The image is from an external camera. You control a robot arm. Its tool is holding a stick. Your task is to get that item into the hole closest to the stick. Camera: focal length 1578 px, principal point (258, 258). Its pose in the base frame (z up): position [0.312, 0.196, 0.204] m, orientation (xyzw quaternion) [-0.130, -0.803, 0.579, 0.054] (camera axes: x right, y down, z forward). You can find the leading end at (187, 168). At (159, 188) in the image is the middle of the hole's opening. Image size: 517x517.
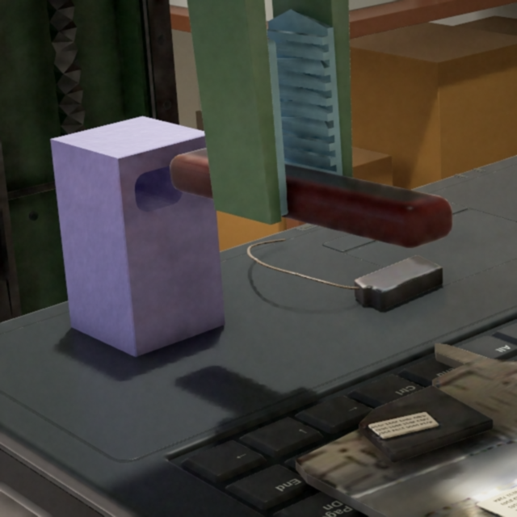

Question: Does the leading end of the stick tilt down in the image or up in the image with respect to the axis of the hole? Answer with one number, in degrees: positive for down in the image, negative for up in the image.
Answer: 2
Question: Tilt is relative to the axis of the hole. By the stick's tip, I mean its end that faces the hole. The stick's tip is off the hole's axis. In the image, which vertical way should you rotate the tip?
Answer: Up
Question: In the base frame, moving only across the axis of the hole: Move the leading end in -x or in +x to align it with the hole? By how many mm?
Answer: 3 mm +x
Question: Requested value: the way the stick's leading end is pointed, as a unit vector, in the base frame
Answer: [0.40, -0.91, -0.03]
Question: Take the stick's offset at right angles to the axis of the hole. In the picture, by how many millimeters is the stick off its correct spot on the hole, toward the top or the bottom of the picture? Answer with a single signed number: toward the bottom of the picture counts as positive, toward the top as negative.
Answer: -8 mm
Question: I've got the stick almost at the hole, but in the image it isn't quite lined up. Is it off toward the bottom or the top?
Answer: top
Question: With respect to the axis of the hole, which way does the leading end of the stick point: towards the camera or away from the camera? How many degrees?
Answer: 1 degree away
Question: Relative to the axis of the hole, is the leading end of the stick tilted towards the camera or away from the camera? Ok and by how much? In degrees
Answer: 1 degree away
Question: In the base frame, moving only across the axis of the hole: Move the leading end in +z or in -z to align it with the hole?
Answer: -z
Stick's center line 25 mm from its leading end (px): (241, 180)
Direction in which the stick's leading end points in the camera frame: [-0.63, -0.18, 0.75]
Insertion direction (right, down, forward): [-0.64, -0.21, 0.74]
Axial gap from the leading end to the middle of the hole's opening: 10 mm
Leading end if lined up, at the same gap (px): (180, 195)
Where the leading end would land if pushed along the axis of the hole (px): (165, 162)
